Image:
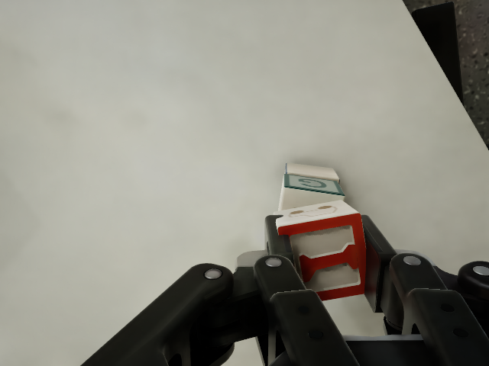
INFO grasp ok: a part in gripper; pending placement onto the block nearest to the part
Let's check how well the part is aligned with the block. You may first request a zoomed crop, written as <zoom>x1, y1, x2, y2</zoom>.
<zoom>260, 130, 410, 280</zoom>
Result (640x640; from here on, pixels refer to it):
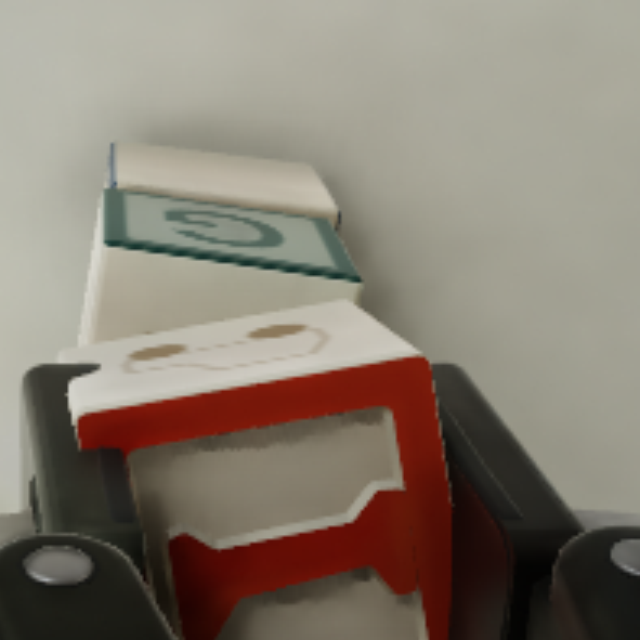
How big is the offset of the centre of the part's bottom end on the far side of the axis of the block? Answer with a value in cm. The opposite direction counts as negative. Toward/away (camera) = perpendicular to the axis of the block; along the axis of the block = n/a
-0.03
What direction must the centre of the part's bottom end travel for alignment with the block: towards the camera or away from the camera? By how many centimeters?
Away, 0.03 cm
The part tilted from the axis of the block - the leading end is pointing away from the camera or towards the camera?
Away
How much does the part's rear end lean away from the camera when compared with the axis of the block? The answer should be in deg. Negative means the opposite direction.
-6
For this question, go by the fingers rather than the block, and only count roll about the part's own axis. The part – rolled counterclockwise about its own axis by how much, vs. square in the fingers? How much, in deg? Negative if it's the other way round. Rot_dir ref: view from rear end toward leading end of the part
+10
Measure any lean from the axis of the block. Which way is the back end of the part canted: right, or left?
It's canted right.
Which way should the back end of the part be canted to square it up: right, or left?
It should be canted left.
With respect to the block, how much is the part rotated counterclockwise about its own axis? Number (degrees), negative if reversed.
+18
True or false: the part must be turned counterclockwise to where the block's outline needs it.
False
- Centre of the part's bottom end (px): (226, 467)
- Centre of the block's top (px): (212, 383)
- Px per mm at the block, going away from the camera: 8.2
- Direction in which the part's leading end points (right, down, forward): [0.01, -0.12, 0.99]
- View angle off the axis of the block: 19°
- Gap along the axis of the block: 2.69 cm
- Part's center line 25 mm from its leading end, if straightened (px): (246, 572)
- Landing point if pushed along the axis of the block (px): (210, 381)
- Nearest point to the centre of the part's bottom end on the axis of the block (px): (228, 469)
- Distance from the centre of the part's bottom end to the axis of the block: 0.04 cm
